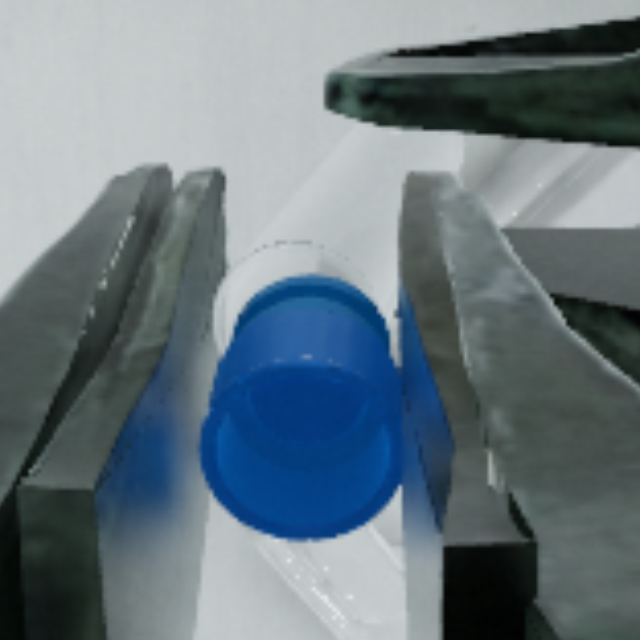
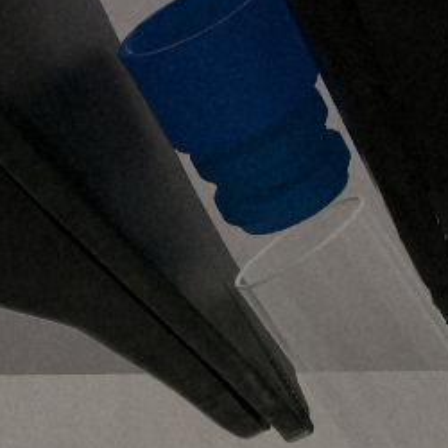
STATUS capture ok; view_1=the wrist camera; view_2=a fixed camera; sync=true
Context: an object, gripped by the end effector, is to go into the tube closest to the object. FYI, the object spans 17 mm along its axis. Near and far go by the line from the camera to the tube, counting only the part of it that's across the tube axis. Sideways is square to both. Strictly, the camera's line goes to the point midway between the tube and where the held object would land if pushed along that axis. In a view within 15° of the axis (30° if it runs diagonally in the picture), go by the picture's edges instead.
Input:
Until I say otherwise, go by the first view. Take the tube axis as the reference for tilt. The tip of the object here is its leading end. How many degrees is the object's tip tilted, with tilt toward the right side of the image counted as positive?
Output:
-11°
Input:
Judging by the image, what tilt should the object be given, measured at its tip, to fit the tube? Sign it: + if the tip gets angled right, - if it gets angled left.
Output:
11°
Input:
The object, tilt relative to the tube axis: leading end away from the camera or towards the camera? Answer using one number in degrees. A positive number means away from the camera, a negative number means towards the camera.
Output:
-5
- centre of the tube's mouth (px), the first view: (296, 324)
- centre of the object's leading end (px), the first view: (311, 337)
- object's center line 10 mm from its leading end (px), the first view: (306, 404)
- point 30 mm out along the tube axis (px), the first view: (207, 464)
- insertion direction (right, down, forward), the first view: [0.16, -0.29, 0.94]
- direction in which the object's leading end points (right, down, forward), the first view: [0.04, -0.45, 0.89]
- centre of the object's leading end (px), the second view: (295, 200)
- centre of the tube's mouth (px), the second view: (298, 240)
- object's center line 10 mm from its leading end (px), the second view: (235, 90)
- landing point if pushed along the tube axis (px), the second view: (315, 229)
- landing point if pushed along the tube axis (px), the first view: (318, 326)
